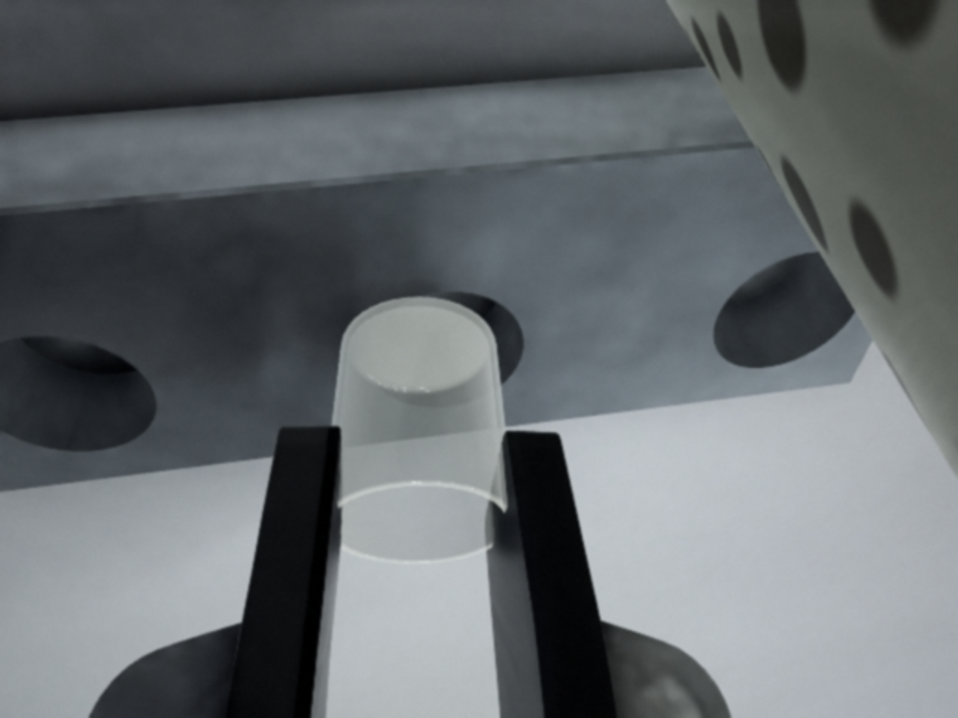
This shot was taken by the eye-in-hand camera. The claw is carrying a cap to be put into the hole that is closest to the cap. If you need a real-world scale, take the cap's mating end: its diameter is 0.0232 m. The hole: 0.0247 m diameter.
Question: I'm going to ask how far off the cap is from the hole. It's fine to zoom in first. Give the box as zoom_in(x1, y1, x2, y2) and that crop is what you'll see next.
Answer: zoom_in(210, 180, 660, 630)
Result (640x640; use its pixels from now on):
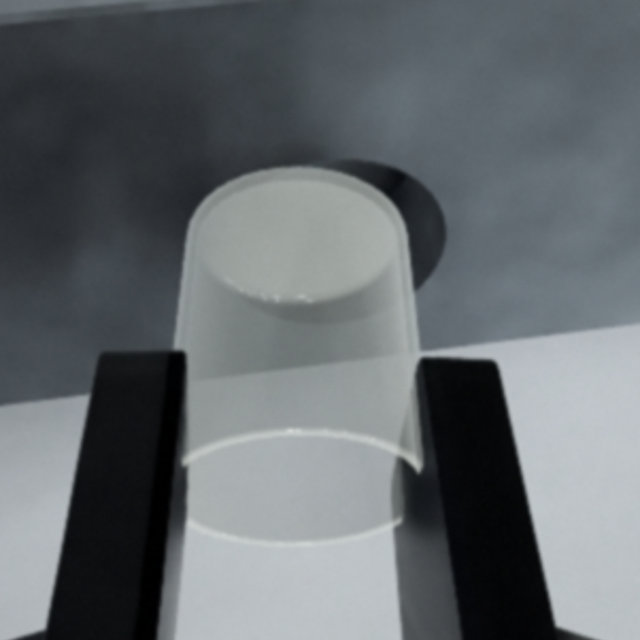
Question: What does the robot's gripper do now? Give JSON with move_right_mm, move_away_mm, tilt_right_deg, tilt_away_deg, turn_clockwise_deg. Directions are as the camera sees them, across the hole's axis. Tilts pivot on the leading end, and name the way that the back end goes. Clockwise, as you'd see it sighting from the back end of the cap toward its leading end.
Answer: {"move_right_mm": 3.7, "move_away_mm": 4.5, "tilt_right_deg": 6, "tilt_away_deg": -7, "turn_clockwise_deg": 0}
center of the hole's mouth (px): (334, 248)
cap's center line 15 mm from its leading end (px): (298, 358)
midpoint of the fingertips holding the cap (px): (296, 414)
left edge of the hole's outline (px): (221, 265)
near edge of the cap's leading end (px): (283, 161)
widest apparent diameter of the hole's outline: 227 px
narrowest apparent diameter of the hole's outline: 162 px
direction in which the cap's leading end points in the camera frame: [-0.05, -0.79, 0.61]
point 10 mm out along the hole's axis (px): (346, 315)
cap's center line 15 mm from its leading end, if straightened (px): (313, 345)
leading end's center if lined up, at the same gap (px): (337, 260)
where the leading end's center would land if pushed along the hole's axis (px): (296, 223)
